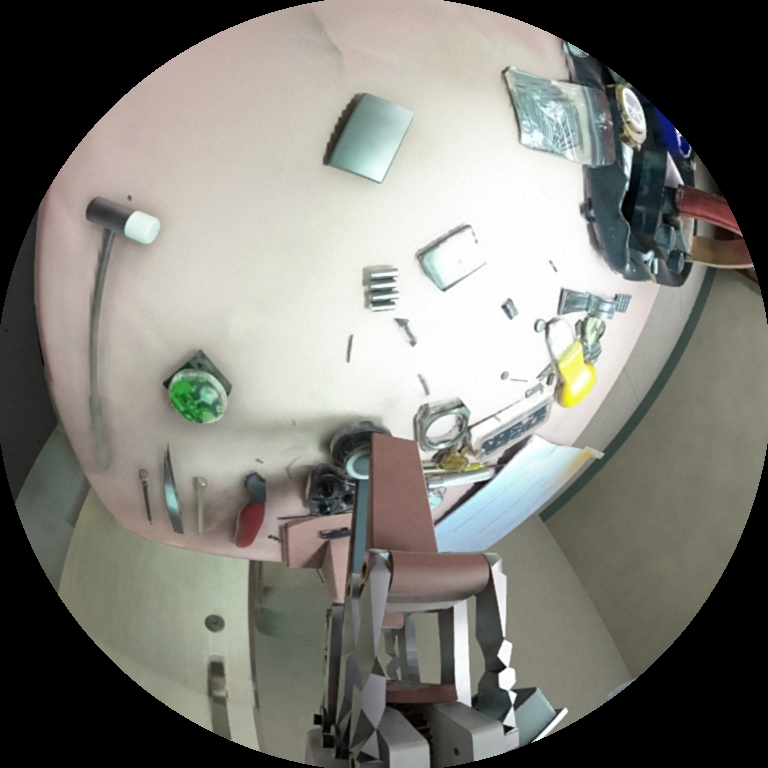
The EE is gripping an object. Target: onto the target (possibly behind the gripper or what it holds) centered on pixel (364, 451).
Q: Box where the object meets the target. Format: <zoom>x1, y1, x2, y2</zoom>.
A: <zoom>320, 380, 440, 500</zoom>
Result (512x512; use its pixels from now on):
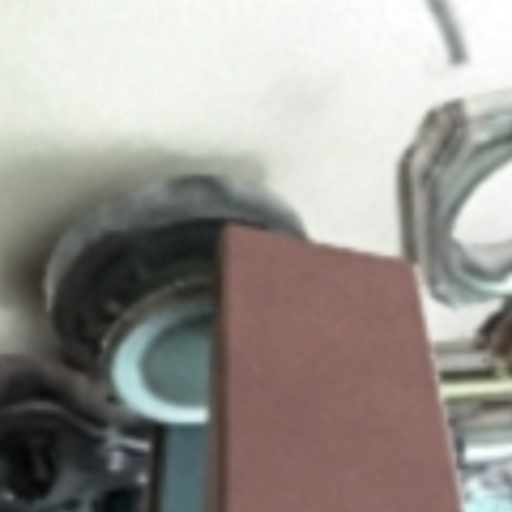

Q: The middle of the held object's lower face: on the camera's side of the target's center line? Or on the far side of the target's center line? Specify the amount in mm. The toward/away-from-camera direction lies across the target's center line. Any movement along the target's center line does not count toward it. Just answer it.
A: 4.2 mm to the camera's side

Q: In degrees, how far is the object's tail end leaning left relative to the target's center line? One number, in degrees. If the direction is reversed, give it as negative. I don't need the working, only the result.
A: +2
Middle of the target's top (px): x=190, y=305
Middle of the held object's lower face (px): x=205, y=343
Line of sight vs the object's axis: 51 degrees

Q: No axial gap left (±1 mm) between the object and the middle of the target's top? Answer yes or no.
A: No
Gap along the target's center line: 9.4 mm
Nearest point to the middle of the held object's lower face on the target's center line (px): x=208, y=365
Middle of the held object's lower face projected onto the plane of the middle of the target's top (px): x=187, y=283
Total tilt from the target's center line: 2 degrees
